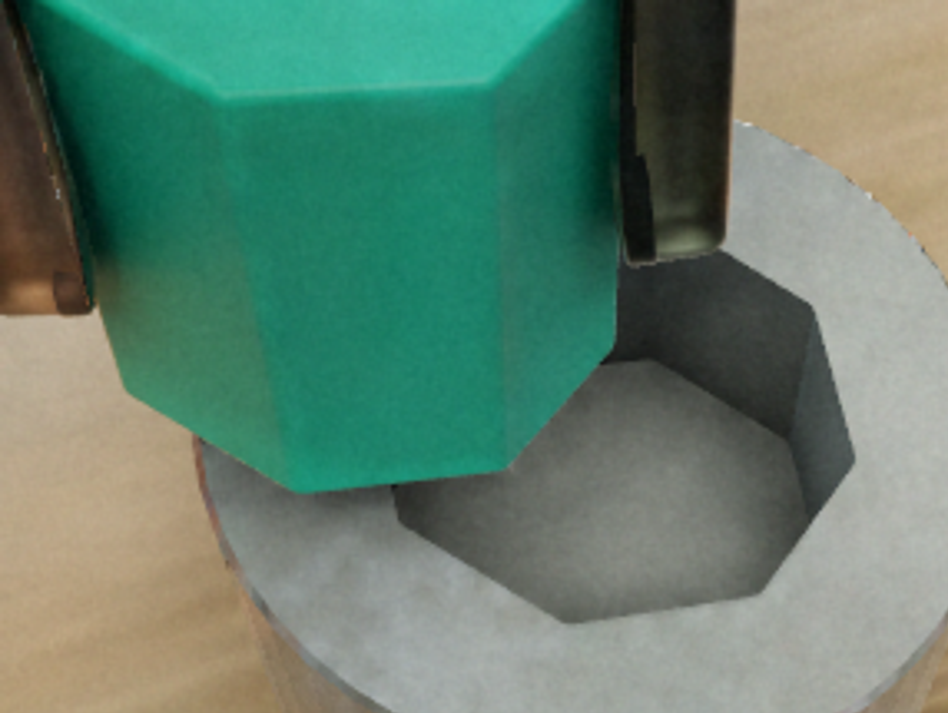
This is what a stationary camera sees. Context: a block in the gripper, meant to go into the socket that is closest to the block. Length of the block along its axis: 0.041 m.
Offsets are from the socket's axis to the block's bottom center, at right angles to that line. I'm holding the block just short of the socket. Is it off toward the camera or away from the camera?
It's off away from the camera.
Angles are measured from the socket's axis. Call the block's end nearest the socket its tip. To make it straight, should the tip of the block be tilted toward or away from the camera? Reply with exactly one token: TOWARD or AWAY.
AWAY
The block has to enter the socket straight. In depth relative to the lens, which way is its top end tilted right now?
Away from the lens
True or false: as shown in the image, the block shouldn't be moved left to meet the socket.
True
